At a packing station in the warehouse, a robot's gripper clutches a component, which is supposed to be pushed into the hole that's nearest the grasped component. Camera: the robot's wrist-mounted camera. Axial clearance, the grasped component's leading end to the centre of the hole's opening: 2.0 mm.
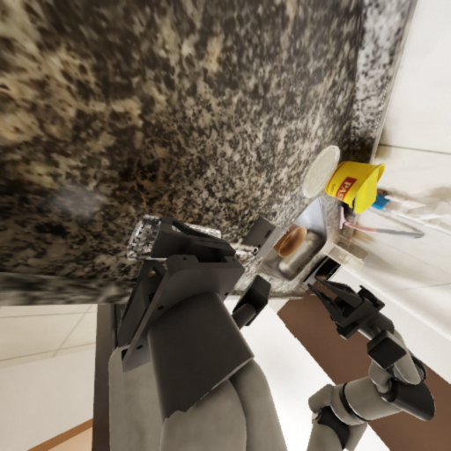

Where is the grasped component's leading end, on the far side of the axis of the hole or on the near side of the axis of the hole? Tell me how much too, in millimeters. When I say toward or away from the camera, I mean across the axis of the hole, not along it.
Hard to tell from this view: probably between 8.0 mm to the near side and 3.0 mm to the far side. A closer look or another angle would help.

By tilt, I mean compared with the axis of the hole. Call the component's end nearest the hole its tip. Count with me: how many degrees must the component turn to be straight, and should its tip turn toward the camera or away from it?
2 degrees, away from the camera.

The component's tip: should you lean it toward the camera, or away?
away

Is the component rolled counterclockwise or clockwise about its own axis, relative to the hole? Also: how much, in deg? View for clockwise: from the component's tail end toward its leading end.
Hard to tell from this view: probably between 12° clockwise and 19° counterclockwise. A closer look or another angle would help.

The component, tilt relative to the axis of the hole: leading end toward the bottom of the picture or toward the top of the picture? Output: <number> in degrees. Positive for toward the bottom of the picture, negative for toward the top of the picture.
-1

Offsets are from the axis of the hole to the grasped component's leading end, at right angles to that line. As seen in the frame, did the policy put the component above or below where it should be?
Below

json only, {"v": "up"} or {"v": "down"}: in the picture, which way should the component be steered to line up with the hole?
{"v": "up"}
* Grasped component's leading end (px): (257, 250)
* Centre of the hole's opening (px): (257, 248)
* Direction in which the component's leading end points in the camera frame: [0.71, 0.18, 0.68]
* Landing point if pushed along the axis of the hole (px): (257, 250)
